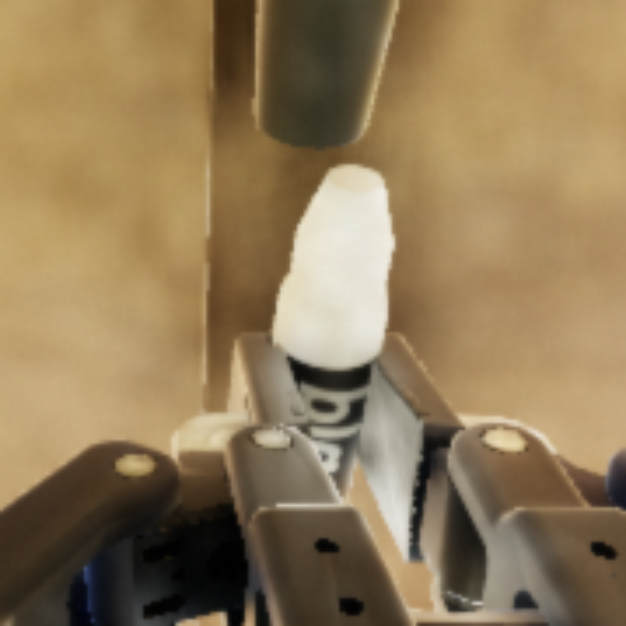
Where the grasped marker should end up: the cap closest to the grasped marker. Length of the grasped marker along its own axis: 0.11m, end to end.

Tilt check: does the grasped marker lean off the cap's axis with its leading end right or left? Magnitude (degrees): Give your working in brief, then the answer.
Leading end at [355, 178]
30 mm back along its center line: [326, 341]
If it were straight, that would be at [326, 342]
The difference has a component of 0.4 px left
At about 6.29 px/mm, that's 0.4 / 6.29 = 0.1 mm
Its tail end leans asin(0.1 / 30) = 0° that way
So: 0°

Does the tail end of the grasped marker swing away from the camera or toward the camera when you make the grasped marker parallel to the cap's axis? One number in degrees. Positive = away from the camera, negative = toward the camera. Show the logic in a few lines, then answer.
Leading end at [355, 178]
30 mm back along its center line: [326, 341]
If it were straight, that would be at [326, 342]
The difference has a component of 0.9 px away from the camera
At about 3.71 px/mm, that's 0.9 / 3.71 = 0.2 mm
Its tail end leans asin(0.2 / 30) = 0° that way
So: 0

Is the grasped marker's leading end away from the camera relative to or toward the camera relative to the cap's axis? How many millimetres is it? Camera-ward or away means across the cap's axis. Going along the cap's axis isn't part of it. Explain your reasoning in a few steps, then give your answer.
Leading end at [355, 178], cap at [309, 122]
Gap along the axis ≈ 8.9 mm
Pushed straight in, it lands at [365, 122]
Its miss has a component of 6.8 px away from the camera
Scale that way ≈ 3.09 px/mm
Offset = 6.8 / 3.09 = 2.2 mm
So: Away, 2.2 mm

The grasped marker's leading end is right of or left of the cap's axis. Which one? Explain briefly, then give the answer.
Leading end at [355, 178], cap at [309, 122]
Gap along the axis ≈ 8.9 mm
Pushed straight in, it lands at [365, 122]
Its miss has a component of 54.8 px right
Scale that way ≈ 7.37 px/mm
Offset = 54.8 / 7.37 = 7.4 mm
So: Right

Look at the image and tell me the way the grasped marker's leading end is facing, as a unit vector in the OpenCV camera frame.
[0.02, -0.80, -0.61]

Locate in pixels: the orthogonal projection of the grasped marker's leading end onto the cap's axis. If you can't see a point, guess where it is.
[301, 179]
